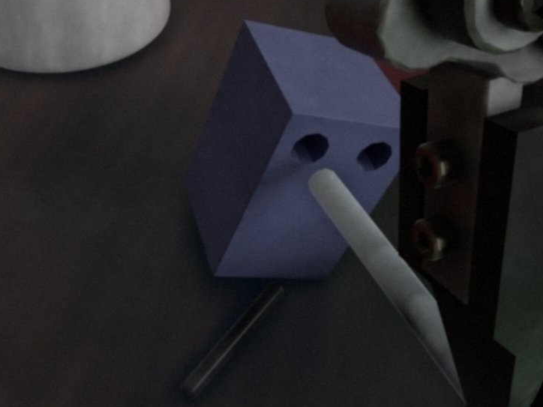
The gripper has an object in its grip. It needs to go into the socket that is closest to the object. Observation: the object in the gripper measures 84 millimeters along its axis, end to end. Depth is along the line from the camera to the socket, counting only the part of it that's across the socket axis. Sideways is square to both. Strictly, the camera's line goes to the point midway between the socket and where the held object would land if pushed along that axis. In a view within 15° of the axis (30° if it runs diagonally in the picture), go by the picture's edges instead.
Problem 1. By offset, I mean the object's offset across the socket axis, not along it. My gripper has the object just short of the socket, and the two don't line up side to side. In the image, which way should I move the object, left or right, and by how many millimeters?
Right, 1.0 mm
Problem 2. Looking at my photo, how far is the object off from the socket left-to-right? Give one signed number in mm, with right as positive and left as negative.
-1.0 mm
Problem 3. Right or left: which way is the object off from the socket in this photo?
It's off to the left.
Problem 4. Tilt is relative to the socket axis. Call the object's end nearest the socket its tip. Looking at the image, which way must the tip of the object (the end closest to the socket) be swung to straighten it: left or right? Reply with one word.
right
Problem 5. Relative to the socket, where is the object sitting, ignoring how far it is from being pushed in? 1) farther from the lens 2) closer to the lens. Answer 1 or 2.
1
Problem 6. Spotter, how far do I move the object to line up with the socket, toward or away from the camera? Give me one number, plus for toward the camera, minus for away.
+1.3 mm
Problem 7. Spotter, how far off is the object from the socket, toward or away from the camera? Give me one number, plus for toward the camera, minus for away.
-1.3 mm
